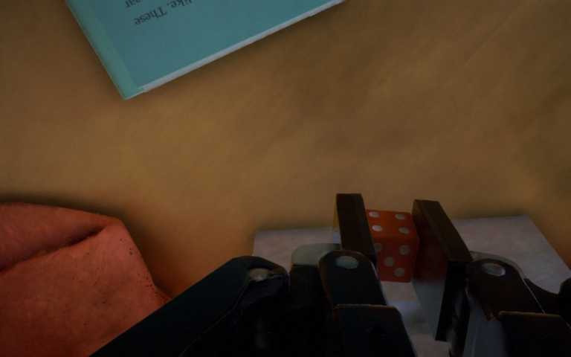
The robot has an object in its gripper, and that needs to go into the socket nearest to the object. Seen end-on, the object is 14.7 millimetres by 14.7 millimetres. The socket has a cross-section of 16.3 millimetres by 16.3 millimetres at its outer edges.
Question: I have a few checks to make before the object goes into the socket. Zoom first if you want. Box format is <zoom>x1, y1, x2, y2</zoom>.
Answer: <zoom>280, 147, 490, 357</zoom>
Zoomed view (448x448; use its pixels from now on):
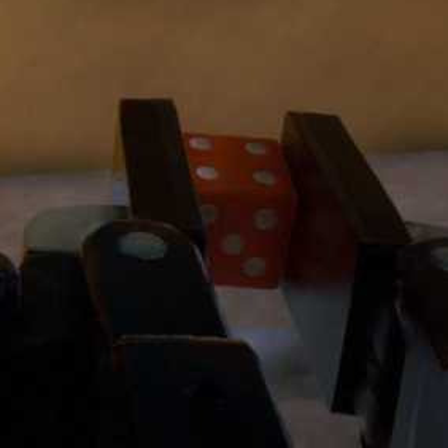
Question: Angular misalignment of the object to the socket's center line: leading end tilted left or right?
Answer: left
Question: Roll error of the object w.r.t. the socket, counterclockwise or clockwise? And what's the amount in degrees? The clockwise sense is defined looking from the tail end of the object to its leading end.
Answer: 0°
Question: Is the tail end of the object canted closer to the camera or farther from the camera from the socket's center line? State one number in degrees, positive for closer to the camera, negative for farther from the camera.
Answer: +1
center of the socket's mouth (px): [277, 363]
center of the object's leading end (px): [215, 255]
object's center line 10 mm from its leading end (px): [227, 192]
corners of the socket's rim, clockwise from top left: [210, 330], [324, 324], [351, 398], [226, 404]
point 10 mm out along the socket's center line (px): [278, 301]
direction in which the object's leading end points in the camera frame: [-0.08, 0.89, 0.45]
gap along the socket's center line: 16.7 mm
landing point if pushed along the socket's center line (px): [216, 358]
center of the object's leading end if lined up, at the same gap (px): [279, 259]
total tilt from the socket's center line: 9°
